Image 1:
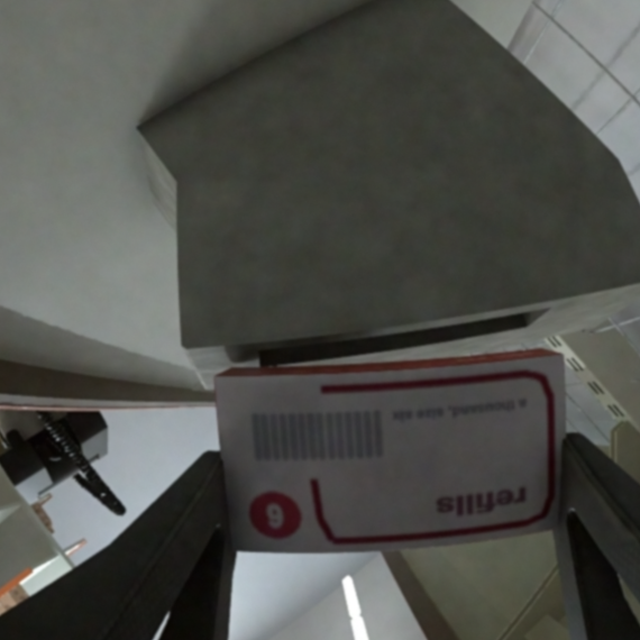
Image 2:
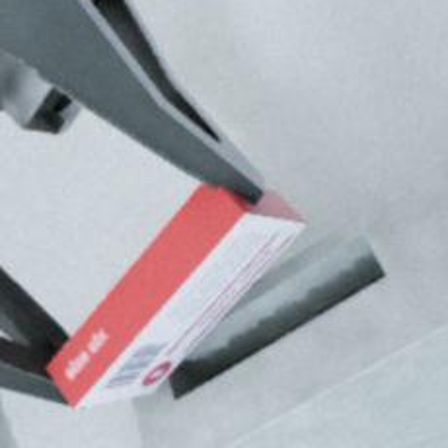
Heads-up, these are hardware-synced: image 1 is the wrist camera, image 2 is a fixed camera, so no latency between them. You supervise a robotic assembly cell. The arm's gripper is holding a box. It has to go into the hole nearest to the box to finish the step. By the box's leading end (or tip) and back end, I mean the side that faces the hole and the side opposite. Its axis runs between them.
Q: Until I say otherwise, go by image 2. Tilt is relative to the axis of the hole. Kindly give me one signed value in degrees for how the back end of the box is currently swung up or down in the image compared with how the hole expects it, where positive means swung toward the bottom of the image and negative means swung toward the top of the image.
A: +14.3°
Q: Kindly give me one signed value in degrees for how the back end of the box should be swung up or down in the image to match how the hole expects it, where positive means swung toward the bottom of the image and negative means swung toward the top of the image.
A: -14.3°
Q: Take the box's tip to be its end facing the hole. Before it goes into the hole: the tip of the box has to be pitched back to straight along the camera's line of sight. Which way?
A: Toward the lens
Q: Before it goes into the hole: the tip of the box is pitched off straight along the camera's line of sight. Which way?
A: Away from the lens
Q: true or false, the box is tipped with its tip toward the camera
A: false
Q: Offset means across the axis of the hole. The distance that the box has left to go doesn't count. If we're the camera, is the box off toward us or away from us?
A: away from us
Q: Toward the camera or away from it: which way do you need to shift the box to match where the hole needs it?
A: Toward
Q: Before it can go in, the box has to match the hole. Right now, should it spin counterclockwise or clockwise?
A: clockwise
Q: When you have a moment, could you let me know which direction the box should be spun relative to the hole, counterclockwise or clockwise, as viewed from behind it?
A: Clockwise
